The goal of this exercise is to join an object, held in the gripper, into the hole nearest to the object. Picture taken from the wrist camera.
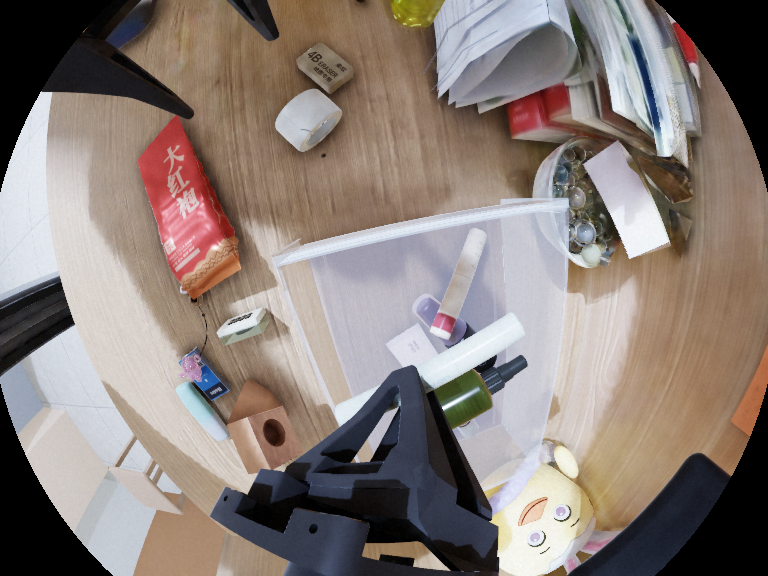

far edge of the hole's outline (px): (284, 429)
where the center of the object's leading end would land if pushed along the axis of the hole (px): (276, 437)
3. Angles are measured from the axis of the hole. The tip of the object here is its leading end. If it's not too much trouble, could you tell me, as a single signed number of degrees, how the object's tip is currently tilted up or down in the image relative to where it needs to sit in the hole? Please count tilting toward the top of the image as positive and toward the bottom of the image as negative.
-3°
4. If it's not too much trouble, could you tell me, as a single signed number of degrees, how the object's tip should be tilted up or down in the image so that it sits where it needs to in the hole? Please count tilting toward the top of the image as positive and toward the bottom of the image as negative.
+3°
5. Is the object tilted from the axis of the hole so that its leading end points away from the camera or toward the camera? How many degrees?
1° toward
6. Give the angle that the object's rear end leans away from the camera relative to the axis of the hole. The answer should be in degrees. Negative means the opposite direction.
1
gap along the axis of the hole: 62.6 mm
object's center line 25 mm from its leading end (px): (378, 401)
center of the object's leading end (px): (343, 416)
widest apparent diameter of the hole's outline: 29 px
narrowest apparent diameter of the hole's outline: 21 px
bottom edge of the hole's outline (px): (279, 446)
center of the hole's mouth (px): (274, 432)
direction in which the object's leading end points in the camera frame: [-0.83, 0.52, 0.21]
